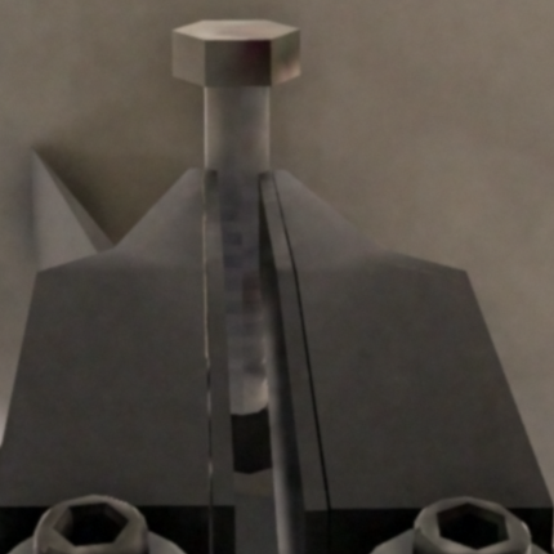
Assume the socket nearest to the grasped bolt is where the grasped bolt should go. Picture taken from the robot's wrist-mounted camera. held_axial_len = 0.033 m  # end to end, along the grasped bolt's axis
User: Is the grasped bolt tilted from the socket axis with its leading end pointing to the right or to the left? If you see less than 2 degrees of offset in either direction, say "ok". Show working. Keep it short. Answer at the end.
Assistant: Leading end at [238, 403]
30 mm back along its center line: [236, 69]
If it were straight, that would be at [242, 101]
The difference has a component of 7.4 px to the left
At about 11.98 px/mm, that's 7.4 / 11.98 = 0.6 mm
Its tail end leans asin(0.6 / 30) = 1° that way, so its leading end points to the right
Answer: ok
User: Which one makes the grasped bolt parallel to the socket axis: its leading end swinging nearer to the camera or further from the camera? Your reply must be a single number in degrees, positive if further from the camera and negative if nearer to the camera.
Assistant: 15
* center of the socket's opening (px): [241, 438]
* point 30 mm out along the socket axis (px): [246, 143]
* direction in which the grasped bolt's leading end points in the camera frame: [0.01, 0.99, 0.11]
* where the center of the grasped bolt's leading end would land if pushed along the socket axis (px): [238, 439]
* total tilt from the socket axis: 15 degrees
